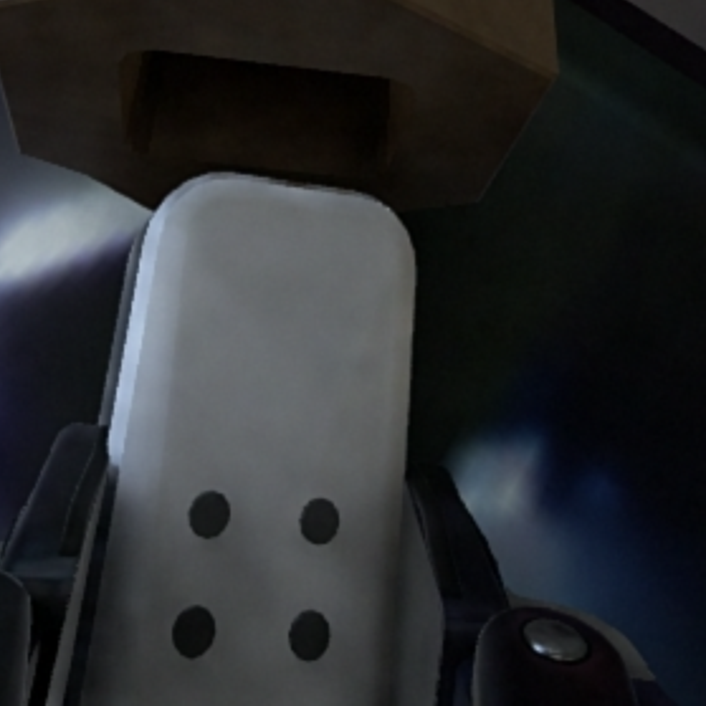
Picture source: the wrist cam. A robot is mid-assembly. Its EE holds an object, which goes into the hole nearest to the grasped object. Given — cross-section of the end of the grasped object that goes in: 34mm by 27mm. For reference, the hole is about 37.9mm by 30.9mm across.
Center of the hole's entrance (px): [263, 120]
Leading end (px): [276, 194]
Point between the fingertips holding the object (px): [247, 530]
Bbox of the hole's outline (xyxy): [116, 45, 424, 181]
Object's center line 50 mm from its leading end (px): [221, 653]
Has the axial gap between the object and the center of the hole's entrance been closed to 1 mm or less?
No
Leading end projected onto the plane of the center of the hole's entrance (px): [281, 142]
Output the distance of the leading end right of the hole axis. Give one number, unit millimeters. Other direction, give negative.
2.9
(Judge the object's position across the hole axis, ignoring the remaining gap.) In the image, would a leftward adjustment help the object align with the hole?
Yes
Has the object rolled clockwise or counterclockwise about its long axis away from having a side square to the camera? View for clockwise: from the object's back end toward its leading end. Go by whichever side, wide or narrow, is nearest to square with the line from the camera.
Clockwise
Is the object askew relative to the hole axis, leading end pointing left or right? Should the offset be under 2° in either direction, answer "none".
none
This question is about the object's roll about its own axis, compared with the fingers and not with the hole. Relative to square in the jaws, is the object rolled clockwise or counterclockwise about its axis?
Clockwise
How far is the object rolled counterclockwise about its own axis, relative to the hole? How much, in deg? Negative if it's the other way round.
-9.7
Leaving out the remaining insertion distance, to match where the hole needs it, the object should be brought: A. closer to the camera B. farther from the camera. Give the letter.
A
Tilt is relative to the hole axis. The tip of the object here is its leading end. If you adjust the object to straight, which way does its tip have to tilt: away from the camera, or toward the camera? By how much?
Away from the camera, 11.5 degrees
